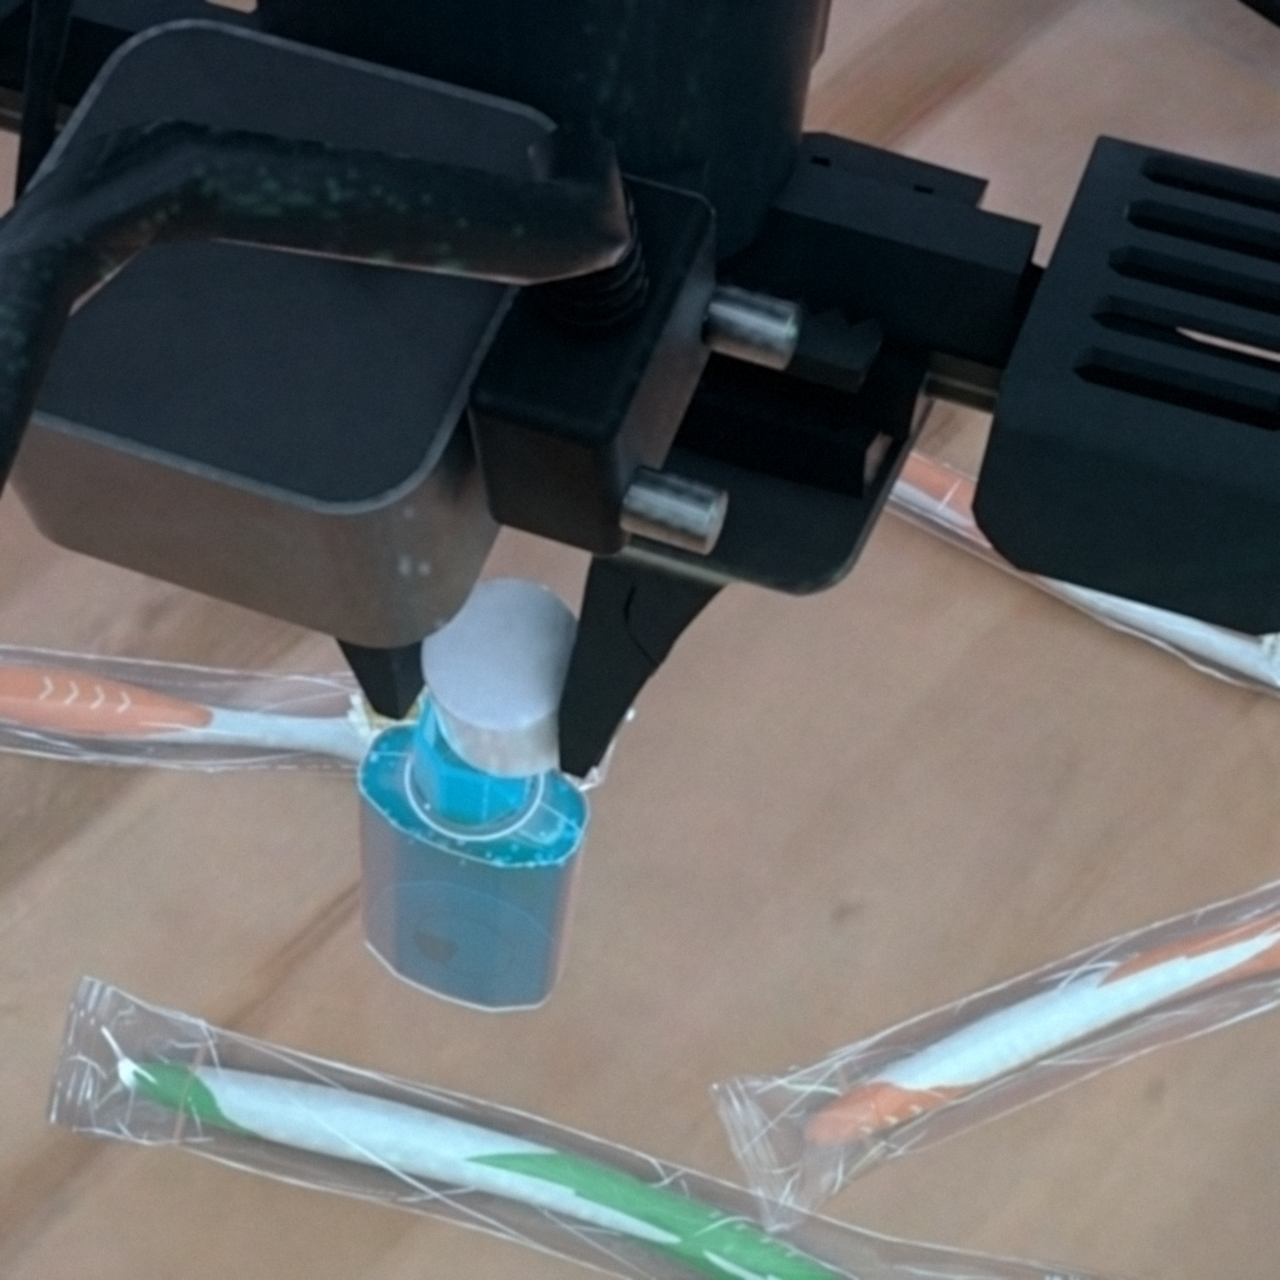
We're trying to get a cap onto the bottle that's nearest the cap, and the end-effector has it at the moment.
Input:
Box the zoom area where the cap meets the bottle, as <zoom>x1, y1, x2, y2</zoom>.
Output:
<zoom>320, 450, 720, 850</zoom>
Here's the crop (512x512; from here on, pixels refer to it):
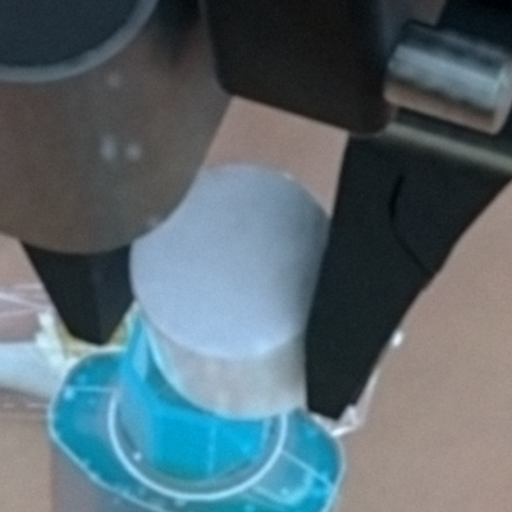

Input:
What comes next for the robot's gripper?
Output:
Tilt the cap's rear end 8.6° to the right and 7.8° further from the camera, pivoting on its leading end. Shift the cap 5.5 mm to the left and 2.0 mm nearer to the camera. Then guide it straight on.

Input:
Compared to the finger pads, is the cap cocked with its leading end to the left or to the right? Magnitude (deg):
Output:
left, 0.4°

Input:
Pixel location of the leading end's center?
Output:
[253, 319]

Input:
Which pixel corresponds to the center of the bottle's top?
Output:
[201, 355]

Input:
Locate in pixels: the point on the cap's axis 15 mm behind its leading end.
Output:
[237, 270]

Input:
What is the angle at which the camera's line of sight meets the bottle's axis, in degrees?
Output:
26.9°

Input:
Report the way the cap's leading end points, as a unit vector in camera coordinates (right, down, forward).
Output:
[0.06, 0.37, 0.93]

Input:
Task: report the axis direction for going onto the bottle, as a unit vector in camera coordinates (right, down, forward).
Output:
[-0.10, 0.49, 0.87]

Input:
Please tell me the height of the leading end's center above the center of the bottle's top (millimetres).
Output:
5.5 mm

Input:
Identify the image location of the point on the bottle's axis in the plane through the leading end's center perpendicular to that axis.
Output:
[202, 332]

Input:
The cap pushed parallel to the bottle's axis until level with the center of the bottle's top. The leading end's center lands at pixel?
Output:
[251, 342]
